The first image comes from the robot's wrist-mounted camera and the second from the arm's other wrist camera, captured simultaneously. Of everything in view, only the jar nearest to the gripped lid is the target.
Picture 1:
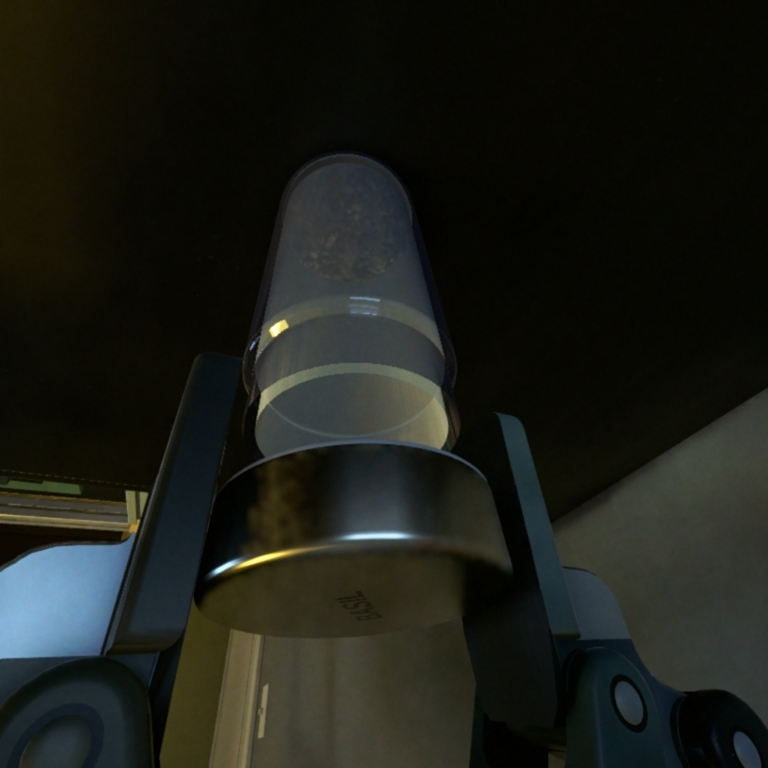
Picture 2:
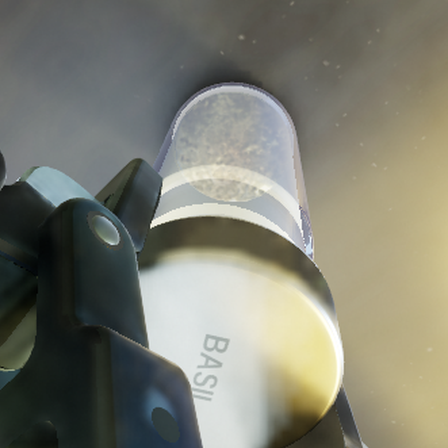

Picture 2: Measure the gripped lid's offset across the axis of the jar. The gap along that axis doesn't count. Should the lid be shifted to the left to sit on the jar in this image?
Yes

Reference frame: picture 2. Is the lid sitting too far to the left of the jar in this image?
No

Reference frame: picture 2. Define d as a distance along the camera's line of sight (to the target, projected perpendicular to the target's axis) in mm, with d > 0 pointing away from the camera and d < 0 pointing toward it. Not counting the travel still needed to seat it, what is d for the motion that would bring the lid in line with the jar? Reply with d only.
2.2

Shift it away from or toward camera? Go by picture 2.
Away

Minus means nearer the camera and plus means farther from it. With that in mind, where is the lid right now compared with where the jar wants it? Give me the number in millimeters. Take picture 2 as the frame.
-2.2 mm
